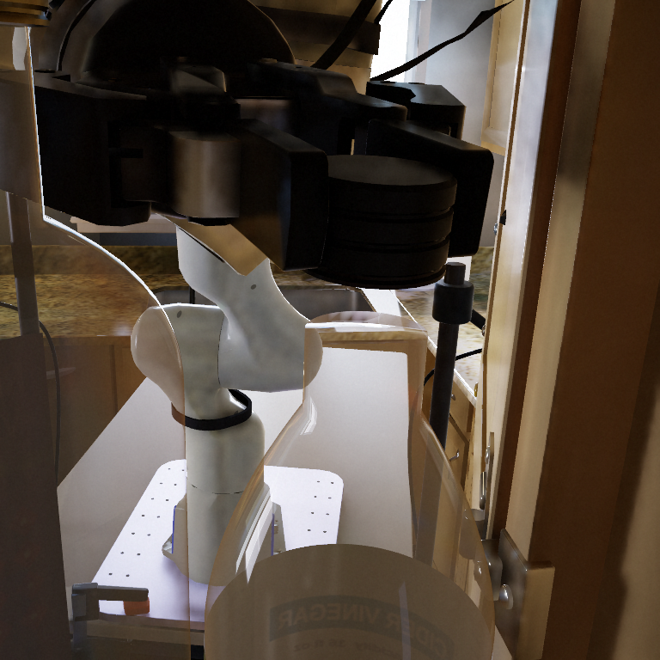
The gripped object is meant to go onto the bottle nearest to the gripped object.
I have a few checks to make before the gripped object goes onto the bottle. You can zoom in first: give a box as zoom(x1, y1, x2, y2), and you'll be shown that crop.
zoom(240, 120, 530, 410)
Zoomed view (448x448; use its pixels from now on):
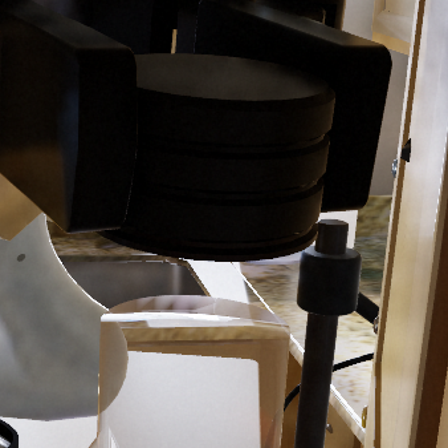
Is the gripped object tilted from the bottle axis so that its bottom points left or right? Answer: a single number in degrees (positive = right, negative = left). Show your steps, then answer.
Bottom at [200, 223]
10 mm back along its center line: [207, 146]
If it were straight, that would be at [205, 145]
The difference has a component of 2.3 px right
At about 8.03 px/mm, that's 2.3 / 8.03 = 0.3 mm
Its back end leans asin(0.3 / 10) = 2° that way, so its bottom points left
Final answer: -2
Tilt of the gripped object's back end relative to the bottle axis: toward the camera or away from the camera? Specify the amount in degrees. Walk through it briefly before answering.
If it were straight, the gripped object would be seen about 75° from end-on
It's seen about 72° from end-on
Its back end leans 75 - 72 = 3° toward the camera, so its bottom points away from the camera
Final answer: 3° toward
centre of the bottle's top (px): [195, 324]
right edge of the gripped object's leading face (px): [316, 233]
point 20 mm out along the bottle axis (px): [204, 175]
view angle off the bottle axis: 71°
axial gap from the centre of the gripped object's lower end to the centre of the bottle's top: 13.8 mm
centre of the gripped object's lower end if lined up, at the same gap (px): [201, 223]
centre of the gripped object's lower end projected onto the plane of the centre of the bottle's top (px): [194, 325]
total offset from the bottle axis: 0.2 mm
